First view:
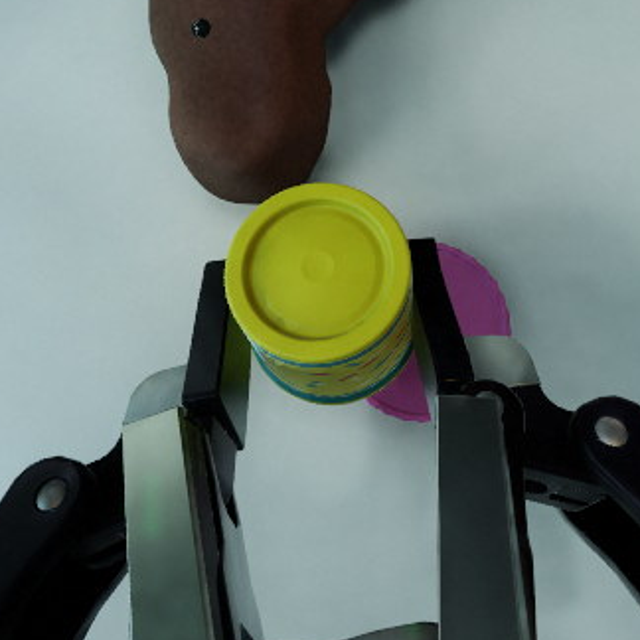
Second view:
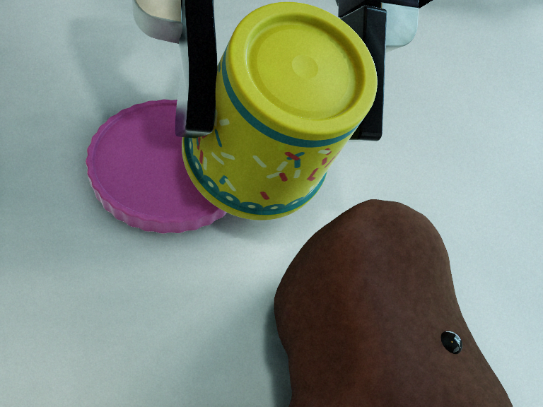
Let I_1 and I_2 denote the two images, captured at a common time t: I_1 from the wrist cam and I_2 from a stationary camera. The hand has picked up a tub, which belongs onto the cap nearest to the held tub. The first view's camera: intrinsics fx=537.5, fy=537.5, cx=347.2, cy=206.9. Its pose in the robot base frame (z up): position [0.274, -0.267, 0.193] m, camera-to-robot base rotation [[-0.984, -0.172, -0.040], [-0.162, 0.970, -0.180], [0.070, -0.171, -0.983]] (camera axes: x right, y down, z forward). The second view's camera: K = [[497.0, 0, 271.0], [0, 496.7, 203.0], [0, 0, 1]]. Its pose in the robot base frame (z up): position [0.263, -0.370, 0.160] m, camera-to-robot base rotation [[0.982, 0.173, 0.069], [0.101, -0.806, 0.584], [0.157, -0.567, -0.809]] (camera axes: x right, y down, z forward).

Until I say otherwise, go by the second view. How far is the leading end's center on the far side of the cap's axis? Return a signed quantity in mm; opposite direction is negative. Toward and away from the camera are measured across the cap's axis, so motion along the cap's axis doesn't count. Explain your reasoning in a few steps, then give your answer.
The second view: leading end at (255,151), cap at (171,157)
The first view: leading end at (334,316), cap at (423,328)
Let g be the gap along the axis, d the offset away from the second view's camera, and s the offset to the right in the second view
s ≈ 27.0 mm
In the second view it looks 1.9 mm out along the axis: 0.64 g + 0.76 d - 0.1 s = 1.9
In the first view it looks 2.4 mm across the axis (down is positive): 0.98 d + 0.17 s = 2.4
Solving: g = 9.8 mm, d = -2.2 mm
Answer: -2.2
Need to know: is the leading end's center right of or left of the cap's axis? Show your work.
Leading end at (255,151), cap at (171,157)
Gap along the axis ≈ 9.8 mm
Pushed straight on, it lands at (251,170)
Its miss has a component of 81.7 px right
Scale that way ≈ 3.03 px/mm
Offset = 81.7 / 3.03 = 27.0 mm
Answer: right
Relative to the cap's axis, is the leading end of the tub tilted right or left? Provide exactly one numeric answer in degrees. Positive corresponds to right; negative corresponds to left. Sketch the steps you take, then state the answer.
Leading end at (255,151)
30 mm back along its center line: (284,102)
If it were straight, that would be at (270,79)
The difference has a component of 14.9 px right
At about 3.71 px/mm, that's 14.9 / 3.71 = 4.0 mm
Its rear end leans asin(4.0 / 30) = 8° that way, so its leading end points left
Answer: -8
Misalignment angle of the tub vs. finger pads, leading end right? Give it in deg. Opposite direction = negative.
0
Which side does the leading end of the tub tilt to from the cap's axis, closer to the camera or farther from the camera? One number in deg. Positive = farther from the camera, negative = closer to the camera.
13
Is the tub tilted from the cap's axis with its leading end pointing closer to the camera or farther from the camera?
farther
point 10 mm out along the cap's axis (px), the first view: (430,330)
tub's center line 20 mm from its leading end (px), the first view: (328,298)
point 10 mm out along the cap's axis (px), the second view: (170,136)
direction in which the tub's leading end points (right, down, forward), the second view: [-0.28, 0.34, 0.90]
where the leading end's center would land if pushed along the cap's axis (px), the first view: (333,315)
